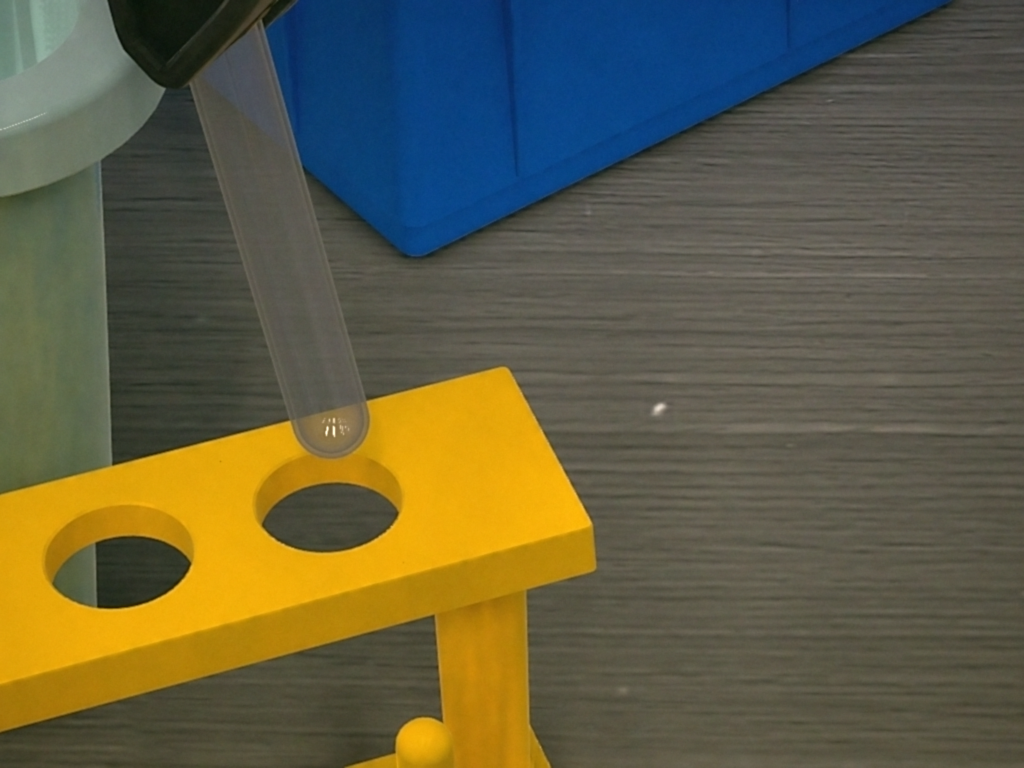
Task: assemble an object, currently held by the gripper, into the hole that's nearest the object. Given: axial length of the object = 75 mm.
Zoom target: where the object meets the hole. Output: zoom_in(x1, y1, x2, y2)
zoom_in(180, 150, 620, 590)
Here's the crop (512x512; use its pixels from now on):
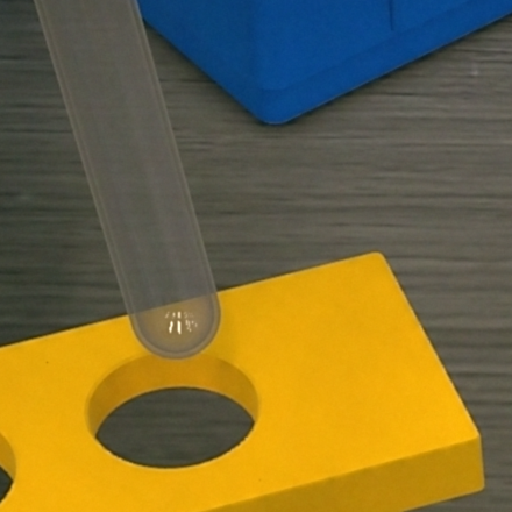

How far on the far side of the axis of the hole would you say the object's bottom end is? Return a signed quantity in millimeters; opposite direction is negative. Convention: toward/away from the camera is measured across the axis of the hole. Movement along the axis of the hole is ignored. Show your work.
Lower end at [186, 351], hole at [173, 406]
Gap along the axis ≈ 4.6 mm
Pushed straight in, it lands at [188, 377]
Its miss has a component of 27.4 px farther from the camera
Scale that way ≈ 5.36 px/mm
Offset = 27.4 / 5.36 = 5.1 mm
Answer: +5.1

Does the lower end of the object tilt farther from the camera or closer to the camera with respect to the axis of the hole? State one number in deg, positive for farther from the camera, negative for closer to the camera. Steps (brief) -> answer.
If it were straight, the object would be seen about 48° from end-on
It's seen about 57° from end-on
Its top leans 57 - 48 = 9° farther from the camera, so its lower end points closer to the camera
Answer: -9

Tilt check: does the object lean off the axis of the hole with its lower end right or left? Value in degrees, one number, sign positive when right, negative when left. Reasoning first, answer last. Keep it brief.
Lower end at [186, 351]
50 mm back along its center line: [89, 14]
If it were straight, that would be at [160, 40]
The difference has a component of 68.3 px left
At about 8.38 px/mm, that's 68.3 / 8.38 = 8.2 mm
Its top leans asin(8.2 / 50) = 9° that way, so its lower end points right
Answer: +9

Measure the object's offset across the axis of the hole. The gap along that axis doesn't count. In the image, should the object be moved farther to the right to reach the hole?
No

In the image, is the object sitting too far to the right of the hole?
Yes

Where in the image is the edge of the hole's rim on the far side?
[168, 349]

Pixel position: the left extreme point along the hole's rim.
[87, 414]

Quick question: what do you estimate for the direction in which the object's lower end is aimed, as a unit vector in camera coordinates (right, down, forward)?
[0.21, 0.82, 0.53]
